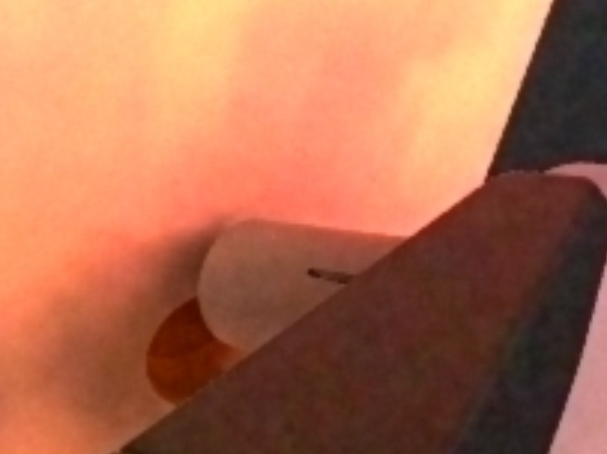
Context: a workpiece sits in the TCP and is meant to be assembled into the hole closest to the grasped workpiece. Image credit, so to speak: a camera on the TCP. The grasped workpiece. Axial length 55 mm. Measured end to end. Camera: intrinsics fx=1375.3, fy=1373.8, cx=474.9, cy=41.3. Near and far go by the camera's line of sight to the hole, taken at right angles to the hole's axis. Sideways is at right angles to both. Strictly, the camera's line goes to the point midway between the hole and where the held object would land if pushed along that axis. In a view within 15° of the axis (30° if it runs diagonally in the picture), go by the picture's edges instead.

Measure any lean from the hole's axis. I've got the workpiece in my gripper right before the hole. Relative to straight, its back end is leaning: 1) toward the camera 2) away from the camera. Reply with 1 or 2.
1
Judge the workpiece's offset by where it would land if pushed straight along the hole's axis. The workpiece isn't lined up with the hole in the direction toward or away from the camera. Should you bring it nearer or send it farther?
Farther
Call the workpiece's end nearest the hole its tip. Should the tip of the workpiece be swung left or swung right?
It should be swung right.
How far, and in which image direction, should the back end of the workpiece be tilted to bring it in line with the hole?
23.3° to the left
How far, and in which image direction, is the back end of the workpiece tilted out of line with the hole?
23.3° to the right
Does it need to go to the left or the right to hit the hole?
left
